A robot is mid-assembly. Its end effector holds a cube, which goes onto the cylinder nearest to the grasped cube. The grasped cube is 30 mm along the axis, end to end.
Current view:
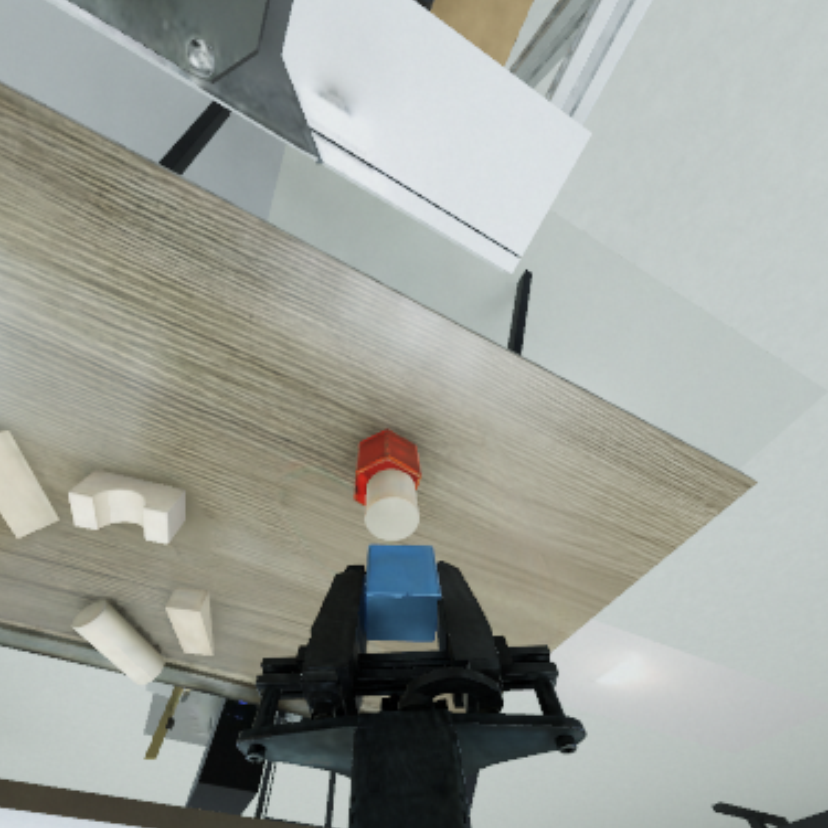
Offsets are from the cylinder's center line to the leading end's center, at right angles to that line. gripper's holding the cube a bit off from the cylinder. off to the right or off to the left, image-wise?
to the right

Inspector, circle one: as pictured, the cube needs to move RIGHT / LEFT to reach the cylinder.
Left

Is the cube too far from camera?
Yes

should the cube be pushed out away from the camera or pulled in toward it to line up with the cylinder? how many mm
pulled in toward the camera, 4.3 mm

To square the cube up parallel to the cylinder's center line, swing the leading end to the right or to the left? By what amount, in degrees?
Left, 1°
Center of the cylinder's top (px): [392, 520]
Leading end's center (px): [399, 567]
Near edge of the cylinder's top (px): [390, 497]
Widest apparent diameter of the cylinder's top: 54 px
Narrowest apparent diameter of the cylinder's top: 43 px
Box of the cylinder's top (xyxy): [364, 497, 419, 541]
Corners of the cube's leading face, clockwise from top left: [368, 542], [433, 544], [428, 589], [367, 588]
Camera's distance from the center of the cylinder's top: 19.8 cm
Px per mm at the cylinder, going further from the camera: 1.5
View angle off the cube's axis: 44°
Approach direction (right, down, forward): [0.01, -0.55, 0.84]
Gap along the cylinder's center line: 30.5 mm
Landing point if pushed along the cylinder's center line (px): [396, 526]
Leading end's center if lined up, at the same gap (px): [393, 560]
